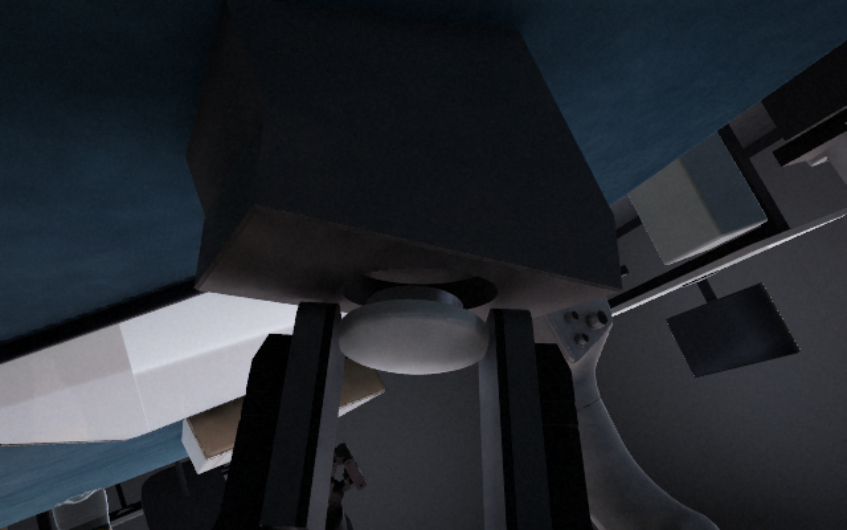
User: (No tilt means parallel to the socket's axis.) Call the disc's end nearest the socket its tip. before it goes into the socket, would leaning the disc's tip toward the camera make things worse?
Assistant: no
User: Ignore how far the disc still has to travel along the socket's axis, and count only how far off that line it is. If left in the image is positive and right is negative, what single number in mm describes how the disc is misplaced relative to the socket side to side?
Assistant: +0.9 mm
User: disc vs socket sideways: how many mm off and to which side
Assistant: 0.9 mm, left
